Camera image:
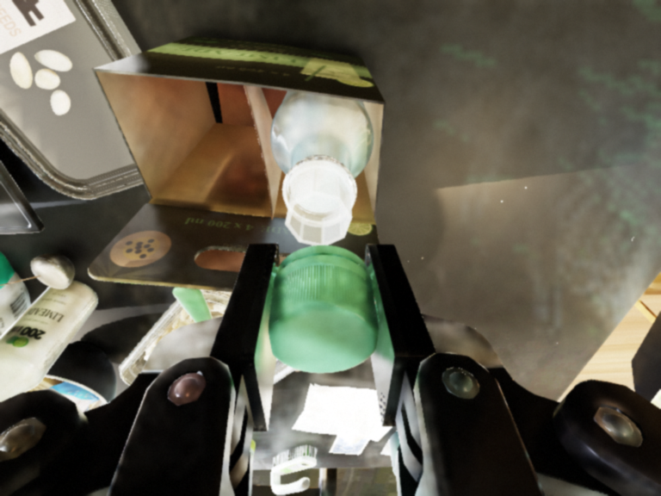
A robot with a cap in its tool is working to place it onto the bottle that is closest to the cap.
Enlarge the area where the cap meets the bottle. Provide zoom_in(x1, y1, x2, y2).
zoom_in(190, 160, 440, 410)
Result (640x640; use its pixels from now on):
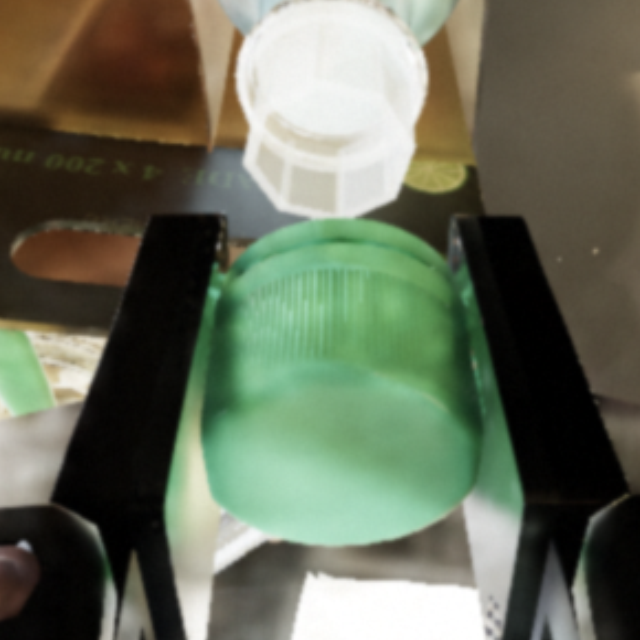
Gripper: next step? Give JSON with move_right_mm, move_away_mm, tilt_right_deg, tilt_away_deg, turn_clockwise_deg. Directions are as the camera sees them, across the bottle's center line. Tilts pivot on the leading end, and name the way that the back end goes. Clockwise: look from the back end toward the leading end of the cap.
{"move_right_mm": -1.8, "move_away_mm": -4.2, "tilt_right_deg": -1, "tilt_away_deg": 0, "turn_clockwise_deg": 0}
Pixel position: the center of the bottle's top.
[328, 155]
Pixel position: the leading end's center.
[339, 312]
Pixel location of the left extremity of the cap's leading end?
[216, 310]
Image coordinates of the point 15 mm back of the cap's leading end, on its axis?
[341, 432]
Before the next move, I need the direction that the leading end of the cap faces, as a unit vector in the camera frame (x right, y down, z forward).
[-0.03, -0.62, 0.79]
